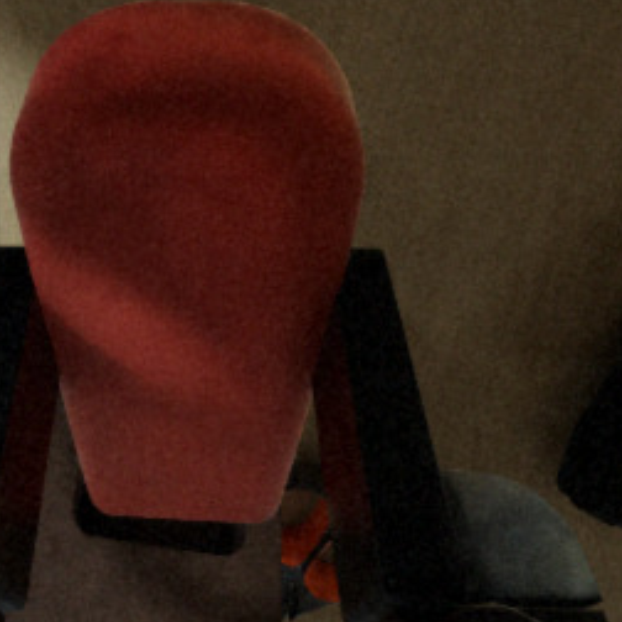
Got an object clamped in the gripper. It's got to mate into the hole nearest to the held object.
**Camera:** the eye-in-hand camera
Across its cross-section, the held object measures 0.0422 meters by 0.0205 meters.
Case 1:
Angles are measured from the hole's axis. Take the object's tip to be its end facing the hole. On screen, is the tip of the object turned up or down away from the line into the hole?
down
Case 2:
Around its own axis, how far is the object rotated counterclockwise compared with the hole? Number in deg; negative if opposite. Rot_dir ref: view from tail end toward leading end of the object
4
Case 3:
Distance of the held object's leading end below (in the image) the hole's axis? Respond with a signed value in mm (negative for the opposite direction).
2.5
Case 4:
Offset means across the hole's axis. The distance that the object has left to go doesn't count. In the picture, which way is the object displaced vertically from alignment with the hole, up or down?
Down
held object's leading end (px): (184, 470)
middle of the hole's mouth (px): (162, 492)
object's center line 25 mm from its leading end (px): (184, 425)
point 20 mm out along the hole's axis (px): (167, 474)
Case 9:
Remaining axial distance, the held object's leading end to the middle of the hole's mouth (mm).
Unclear when looking along the axis: about 26 to 46 mm. A look from the side would settle it.
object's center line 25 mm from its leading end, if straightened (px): (196, 439)
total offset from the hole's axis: 3.7 mm
